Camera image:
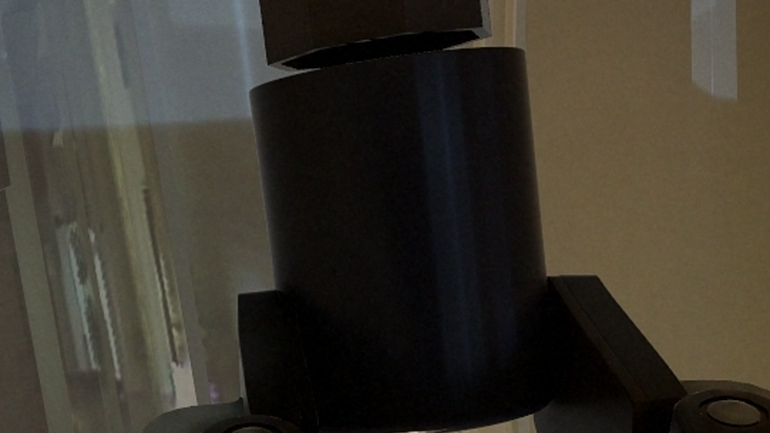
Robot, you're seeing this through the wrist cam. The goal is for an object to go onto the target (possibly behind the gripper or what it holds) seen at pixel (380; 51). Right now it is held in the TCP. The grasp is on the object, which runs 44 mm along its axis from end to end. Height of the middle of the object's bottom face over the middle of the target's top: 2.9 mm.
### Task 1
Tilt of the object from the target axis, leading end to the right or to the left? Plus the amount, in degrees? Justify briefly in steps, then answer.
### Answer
Leading end at (384, 72)
30 mm back along its center line: (411, 309)
If it were straight, that would be at (413, 308)
The difference has a component of 1.7 px to the left
At about 7.89 px/mm, that's 1.7 / 7.89 = 0.2 mm
Its tail end leans asin(0.2 / 30) = 0° that way
=> 0°
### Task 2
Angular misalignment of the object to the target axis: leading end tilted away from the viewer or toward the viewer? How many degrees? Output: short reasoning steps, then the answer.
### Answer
If it were straight, the object would be seen about 85° from end-on
It's seen about 84° from end-on
Its tail end leans 85 - 84 = 1° toward the viewer, so its leading end points away from the viewer
=> 1° away
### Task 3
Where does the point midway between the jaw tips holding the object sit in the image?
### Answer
(411, 355)
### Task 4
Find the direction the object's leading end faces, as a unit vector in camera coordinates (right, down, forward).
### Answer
[-0.13, -0.99, -0.11]
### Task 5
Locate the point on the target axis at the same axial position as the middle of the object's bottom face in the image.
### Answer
(383, 74)
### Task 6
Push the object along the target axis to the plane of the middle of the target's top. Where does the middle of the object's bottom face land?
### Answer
(381, 49)
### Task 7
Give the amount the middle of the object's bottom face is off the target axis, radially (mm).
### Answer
2.0
